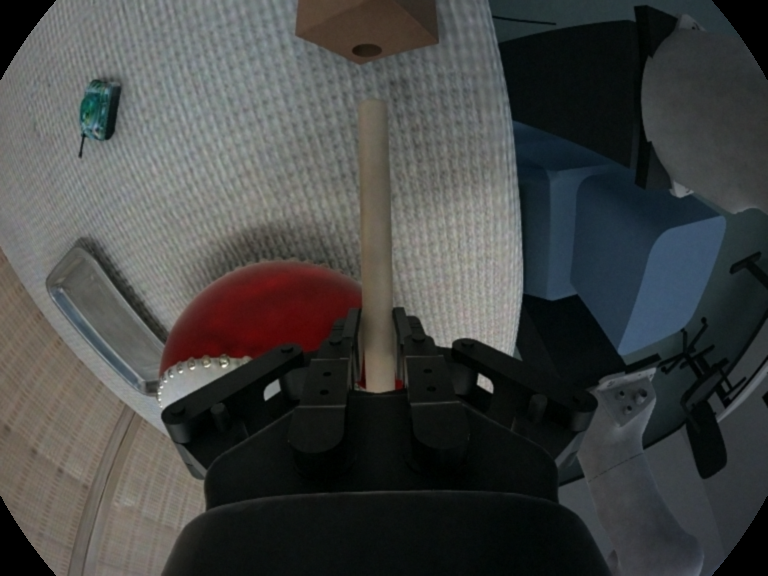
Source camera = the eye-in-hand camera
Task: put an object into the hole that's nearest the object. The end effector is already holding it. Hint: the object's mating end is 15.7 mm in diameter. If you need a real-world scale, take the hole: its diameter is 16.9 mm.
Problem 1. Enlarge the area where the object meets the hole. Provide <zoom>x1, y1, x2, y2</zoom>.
<zoom>280, 0, 470, 190</zoom>
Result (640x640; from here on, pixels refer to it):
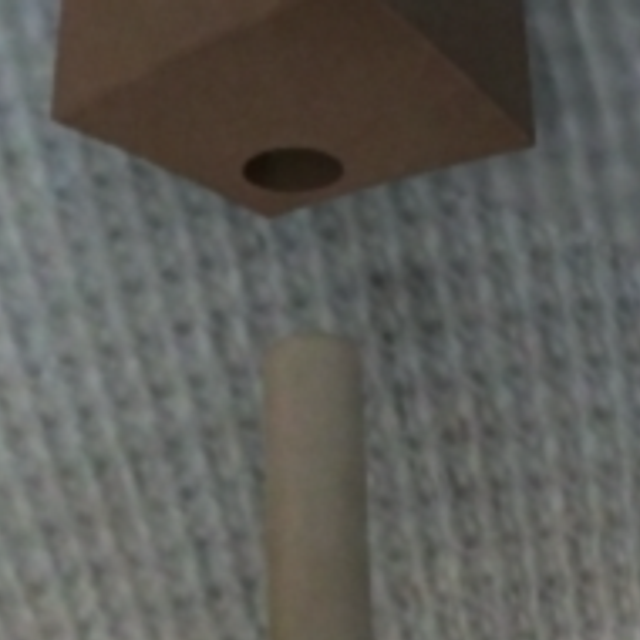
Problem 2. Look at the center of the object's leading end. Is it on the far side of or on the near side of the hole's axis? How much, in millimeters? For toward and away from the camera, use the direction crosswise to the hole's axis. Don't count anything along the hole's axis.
Near side, 1 mm
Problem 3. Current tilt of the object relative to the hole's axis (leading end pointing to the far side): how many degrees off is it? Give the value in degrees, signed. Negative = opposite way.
8.9
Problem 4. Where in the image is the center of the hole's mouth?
[292, 170]
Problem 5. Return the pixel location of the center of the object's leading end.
[312, 348]
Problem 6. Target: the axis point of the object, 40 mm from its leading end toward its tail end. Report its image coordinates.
[318, 580]
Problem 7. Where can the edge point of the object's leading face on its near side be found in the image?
[312, 326]
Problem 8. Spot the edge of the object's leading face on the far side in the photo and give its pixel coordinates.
[312, 368]
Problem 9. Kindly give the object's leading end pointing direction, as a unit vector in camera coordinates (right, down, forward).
[-0.03, -0.99, -0.12]
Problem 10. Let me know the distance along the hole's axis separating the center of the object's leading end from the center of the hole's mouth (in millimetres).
35 mm
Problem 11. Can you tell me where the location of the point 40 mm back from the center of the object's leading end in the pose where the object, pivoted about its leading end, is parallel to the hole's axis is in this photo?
[316, 587]
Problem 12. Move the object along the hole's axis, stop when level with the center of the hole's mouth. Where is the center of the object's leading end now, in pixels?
[310, 168]
